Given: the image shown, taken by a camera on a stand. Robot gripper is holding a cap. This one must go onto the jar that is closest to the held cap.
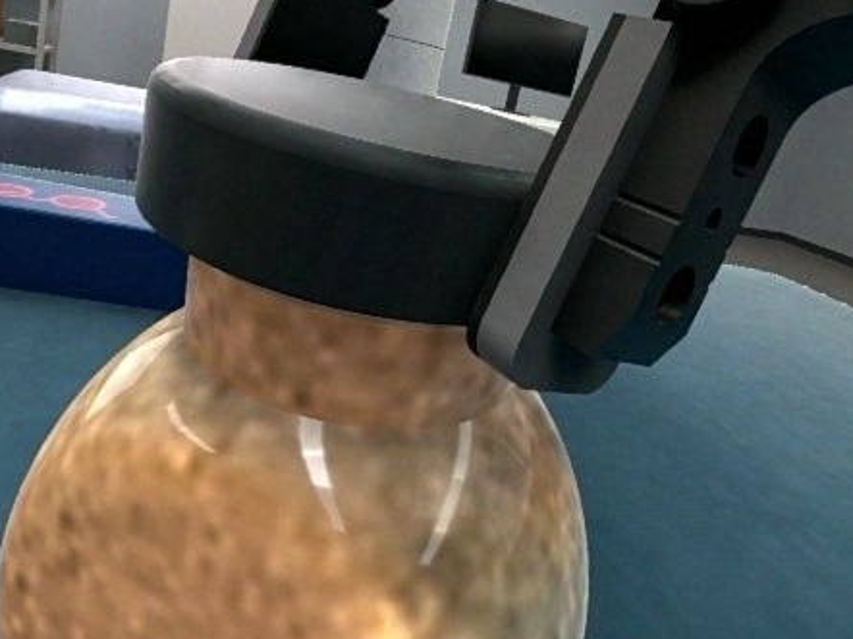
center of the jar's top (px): (373, 254)
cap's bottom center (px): (376, 221)
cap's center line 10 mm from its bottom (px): (390, 155)
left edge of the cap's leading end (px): (152, 172)
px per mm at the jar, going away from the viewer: 1.8
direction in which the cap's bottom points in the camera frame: [-0.24, 0.94, 0.26]
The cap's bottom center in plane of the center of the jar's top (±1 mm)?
no
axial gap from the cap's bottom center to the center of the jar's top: 0.67 cm
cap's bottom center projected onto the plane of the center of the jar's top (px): (367, 264)
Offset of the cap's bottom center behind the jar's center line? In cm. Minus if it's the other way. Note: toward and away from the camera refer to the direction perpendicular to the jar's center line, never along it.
-0.56
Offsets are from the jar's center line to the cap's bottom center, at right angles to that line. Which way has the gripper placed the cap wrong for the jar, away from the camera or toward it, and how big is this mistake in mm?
Toward the camera, 5.6 mm.
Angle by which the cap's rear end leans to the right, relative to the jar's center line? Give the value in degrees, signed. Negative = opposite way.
1
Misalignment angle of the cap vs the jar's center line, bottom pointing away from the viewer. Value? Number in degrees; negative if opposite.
3
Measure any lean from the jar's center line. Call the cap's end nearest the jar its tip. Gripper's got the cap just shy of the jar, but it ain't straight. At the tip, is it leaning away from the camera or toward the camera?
Away
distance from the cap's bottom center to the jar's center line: 0.56 cm
